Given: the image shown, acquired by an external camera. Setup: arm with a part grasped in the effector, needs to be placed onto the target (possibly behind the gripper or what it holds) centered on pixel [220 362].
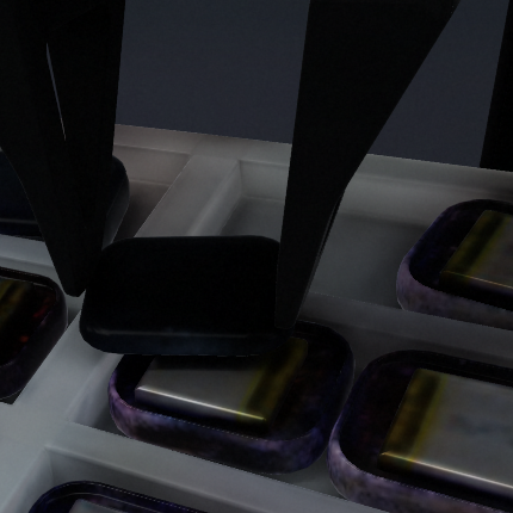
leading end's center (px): (186, 295)
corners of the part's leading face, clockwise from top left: (95, 243), (296, 239), (295, 357), (72, 354)
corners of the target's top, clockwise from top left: (180, 310), (310, 337), (267, 422), (131, 388)
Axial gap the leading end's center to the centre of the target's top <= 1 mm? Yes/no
no
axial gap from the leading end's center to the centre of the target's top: 4 mm
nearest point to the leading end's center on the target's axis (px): (220, 347)
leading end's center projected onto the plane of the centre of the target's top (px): (187, 310)
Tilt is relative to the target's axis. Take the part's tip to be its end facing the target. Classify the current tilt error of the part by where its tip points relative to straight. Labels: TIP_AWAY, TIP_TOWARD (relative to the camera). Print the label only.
TIP_AWAY
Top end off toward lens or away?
toward
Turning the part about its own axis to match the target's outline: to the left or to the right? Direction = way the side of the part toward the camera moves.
left
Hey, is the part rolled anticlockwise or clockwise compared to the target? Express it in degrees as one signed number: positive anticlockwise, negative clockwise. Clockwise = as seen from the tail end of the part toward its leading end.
18
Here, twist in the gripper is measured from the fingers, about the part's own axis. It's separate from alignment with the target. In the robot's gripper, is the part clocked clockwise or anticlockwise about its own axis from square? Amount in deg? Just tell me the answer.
anticlockwise, 11°
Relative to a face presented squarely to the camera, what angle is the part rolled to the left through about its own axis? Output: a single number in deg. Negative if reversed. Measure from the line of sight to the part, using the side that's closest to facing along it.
6
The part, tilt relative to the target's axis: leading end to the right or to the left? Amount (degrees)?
left, 1°
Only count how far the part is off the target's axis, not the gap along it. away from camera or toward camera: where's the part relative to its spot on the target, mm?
away from camera, 18 mm
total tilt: 2°
